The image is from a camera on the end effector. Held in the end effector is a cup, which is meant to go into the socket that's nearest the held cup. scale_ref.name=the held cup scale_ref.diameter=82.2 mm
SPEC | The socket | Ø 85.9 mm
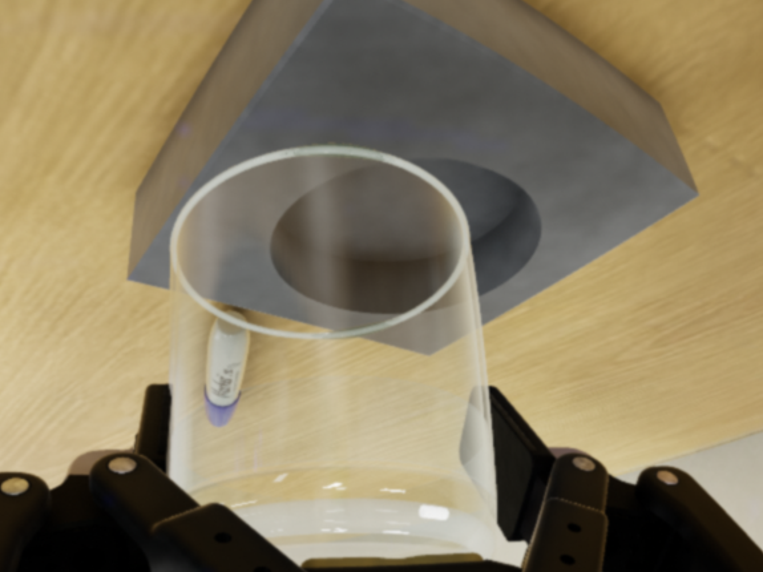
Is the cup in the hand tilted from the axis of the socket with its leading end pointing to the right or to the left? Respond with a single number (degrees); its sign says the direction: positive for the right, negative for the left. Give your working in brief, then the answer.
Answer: Leading end at x=322, y=253
50 mm back along its center line: x=330, y=420
If it were straight, that would be at x=329, y=428
The difference has a component of 2.7 px to the right
At about 4.14 px/mm, that's 2.7 / 4.14 = 0.7 mm
Its tail end leans asin(0.7 / 50) = 1° that way, so its leading end points to the left
Answer: -1

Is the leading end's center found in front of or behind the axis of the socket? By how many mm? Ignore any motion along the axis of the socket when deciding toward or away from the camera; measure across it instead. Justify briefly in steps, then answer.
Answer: Leading end at x=322, y=253, socket at x=408, y=249
Gap along the axis ≈ 13.7 mm
Pushed straight in, it lands at x=319, y=212
Its miss has a component of 44.5 px toward the viewer
Scale that way ≈ 1.9 px/mm
Offset = 44.5 / 1.9 = 23.4 mm
Answer: 23.4 mm in front

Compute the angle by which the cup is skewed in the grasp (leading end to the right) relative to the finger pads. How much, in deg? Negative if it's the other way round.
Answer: 2

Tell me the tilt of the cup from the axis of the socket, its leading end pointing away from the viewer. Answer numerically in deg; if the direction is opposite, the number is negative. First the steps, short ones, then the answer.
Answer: If it were straight, the cup would be seen about 57° from end-on
It's seen about 51° from end-on
Its tail end leans 57 - 51 = 6° toward the viewer, so its leading end points away from the viewer
Answer: 6
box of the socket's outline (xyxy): [269, 157, 541, 313]
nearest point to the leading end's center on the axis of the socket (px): x=413, y=287
